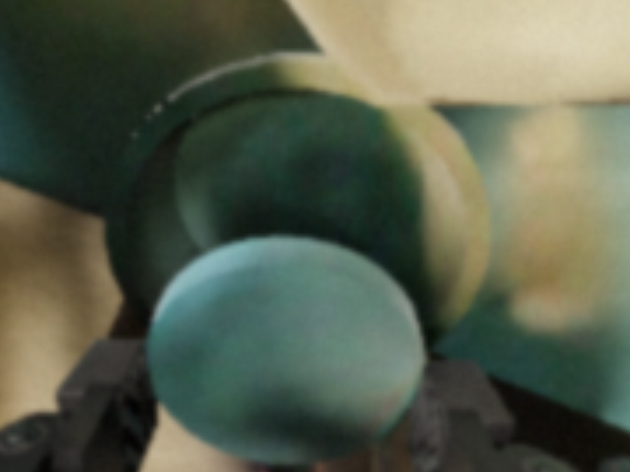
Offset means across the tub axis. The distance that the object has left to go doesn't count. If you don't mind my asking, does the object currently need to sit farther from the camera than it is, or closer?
closer
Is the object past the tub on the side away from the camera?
Yes
